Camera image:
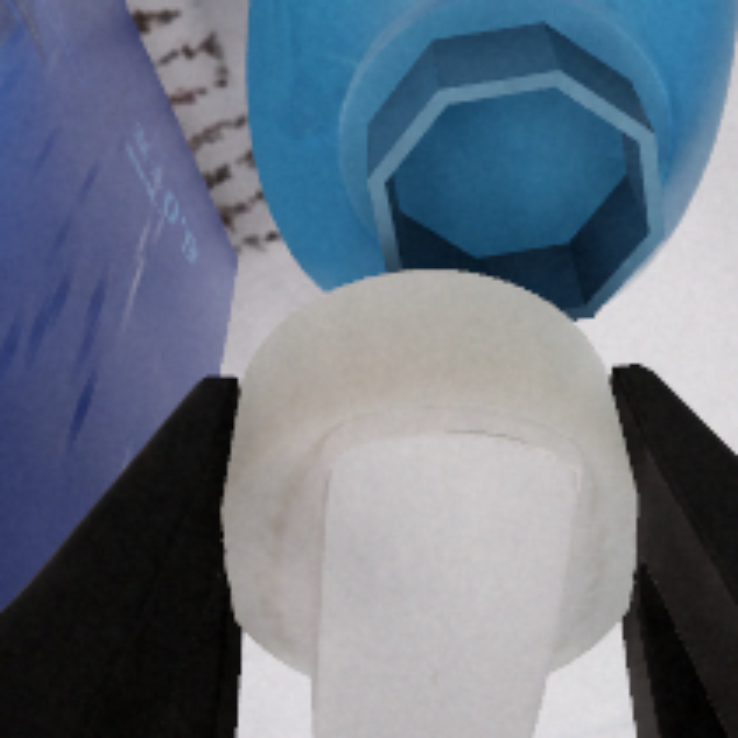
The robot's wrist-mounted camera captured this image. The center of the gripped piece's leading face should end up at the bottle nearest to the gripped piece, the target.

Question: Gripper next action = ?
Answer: Tilt the gripped piece's tail end 5 degrees toward the viewer, pivoting on its leading end. Shift the gripped piece 10.2 mm to the right and 13.6 mm toward the viewer. Then guide it straight on.
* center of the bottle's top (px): (519, 208)
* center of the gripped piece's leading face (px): (424, 419)
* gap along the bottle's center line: 9.0 mm
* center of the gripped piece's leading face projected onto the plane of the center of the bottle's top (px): (421, 353)
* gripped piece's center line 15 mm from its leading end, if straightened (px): (432, 557)
